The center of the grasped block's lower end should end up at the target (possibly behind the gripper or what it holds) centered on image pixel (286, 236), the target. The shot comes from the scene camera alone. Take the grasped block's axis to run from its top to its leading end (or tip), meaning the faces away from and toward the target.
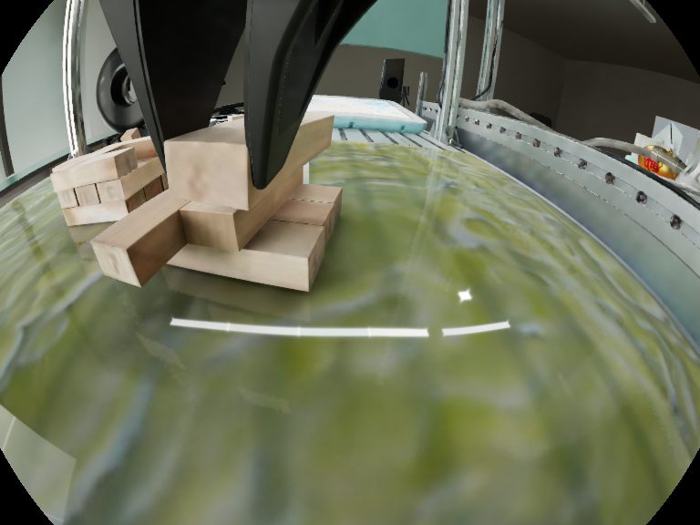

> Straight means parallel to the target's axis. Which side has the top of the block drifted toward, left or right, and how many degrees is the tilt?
Right, 4°
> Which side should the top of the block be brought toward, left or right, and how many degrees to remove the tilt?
Left, 4°
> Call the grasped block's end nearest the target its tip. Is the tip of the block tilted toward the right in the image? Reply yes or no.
no
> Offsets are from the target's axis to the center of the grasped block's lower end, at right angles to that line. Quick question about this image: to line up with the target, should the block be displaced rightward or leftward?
It should be displaced rightward.
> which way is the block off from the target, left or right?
left
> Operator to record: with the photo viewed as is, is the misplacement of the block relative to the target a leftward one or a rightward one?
Leftward
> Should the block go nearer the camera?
Yes
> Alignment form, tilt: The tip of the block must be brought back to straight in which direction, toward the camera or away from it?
The tip must be brought back 2° toward the camera.
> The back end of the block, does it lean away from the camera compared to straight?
No
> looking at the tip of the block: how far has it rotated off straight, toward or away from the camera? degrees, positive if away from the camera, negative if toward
+2°
